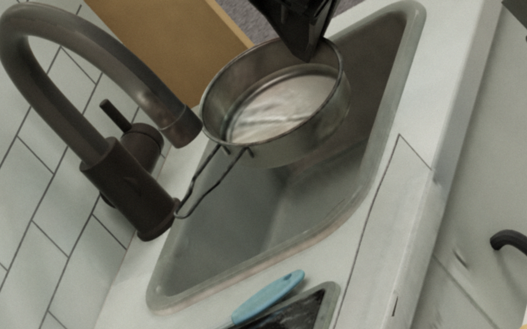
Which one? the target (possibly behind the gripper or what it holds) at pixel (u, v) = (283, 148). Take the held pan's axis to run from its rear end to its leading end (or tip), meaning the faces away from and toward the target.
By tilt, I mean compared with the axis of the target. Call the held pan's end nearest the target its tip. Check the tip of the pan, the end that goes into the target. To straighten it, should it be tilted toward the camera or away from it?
Toward the camera
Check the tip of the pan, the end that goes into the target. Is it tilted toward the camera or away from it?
Away from it
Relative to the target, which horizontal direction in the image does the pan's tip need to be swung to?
Right
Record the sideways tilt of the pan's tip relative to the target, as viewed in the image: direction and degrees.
Left, 10°
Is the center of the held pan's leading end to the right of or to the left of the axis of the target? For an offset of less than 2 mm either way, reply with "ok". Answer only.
Right
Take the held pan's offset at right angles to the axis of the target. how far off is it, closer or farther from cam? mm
closer, 16.9 mm
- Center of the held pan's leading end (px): (288, 120)
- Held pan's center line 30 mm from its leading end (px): (268, 87)
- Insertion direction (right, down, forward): [0.64, 0.68, 0.36]
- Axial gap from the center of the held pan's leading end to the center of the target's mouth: 1.86 cm
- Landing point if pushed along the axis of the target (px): (306, 141)
